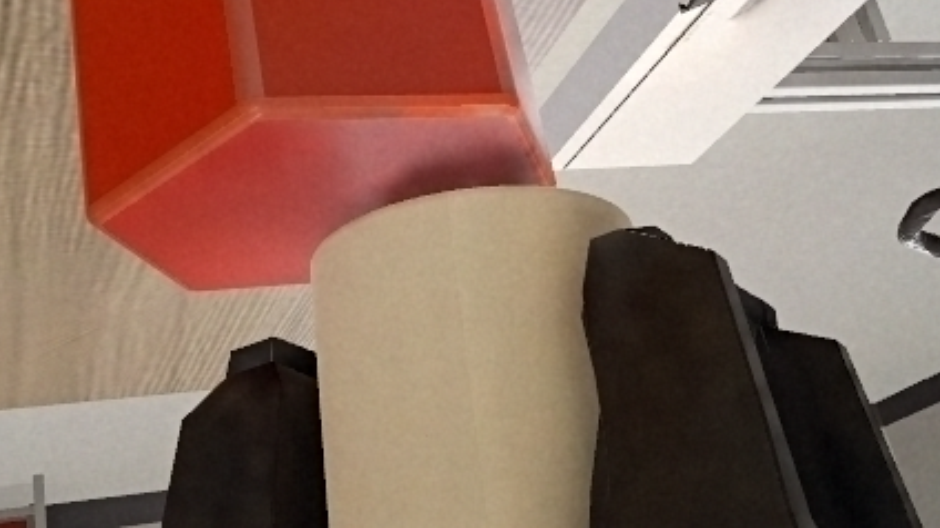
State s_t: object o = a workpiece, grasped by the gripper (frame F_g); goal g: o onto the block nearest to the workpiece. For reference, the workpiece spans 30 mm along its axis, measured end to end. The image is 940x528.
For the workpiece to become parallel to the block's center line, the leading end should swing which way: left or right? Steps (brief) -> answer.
Leading end at (471, 247)
20 mm back along its center line: (501, 477)
If it were straight, that would be at (519, 474)
The difference has a component of 18.2 px left
At about 12.26 px/mm, that's 18.2 / 12.26 = 1.5 mm
Its back end leans asin(1.5 / 20) = 4° that way, so its leading end points right
Answer: left
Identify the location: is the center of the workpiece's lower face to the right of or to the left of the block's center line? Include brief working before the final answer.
Leading end at (471, 247), block at (338, 211)
Gap along the axis ≈ 5.6 mm
Pushed straight on, it lands at (458, 189)
Its miss has a component of 122.7 px right
Scale that way ≈ 11.13 px/mm
Offset = 122.7 / 11.13 = 11.0 mm
Answer: right
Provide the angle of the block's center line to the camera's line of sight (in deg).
68
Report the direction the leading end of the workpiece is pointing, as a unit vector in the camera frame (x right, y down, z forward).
[-0.11, -0.90, 0.43]
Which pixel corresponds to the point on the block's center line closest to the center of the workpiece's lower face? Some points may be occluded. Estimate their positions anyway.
(347, 270)
